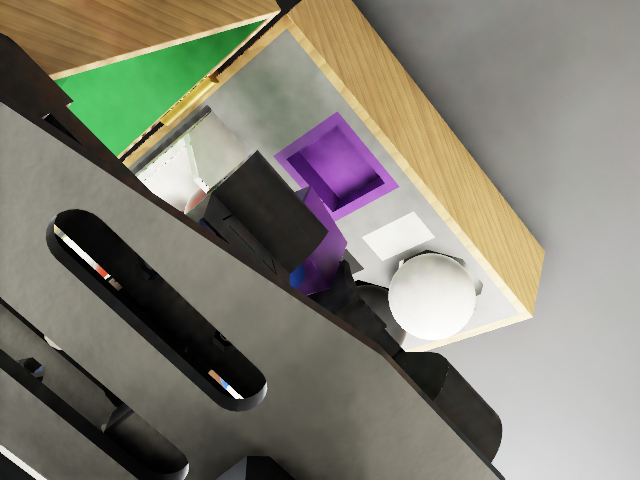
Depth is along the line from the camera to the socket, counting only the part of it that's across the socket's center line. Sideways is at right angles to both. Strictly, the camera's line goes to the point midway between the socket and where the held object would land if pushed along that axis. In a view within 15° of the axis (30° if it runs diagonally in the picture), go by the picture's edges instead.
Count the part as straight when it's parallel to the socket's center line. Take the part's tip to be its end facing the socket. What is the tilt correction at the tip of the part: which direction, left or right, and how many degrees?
Right, 4°

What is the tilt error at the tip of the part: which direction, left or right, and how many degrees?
Left, 4°

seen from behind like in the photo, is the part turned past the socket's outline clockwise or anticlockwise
clockwise

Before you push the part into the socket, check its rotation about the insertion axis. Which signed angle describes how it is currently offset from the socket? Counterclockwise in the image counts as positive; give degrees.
-10°

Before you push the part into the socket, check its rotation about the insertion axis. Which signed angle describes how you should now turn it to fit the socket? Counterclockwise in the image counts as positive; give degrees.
+10°

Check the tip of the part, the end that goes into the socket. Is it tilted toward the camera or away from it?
Away from it

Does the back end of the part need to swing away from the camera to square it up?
Yes

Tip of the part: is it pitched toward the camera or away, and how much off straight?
Away, 7°
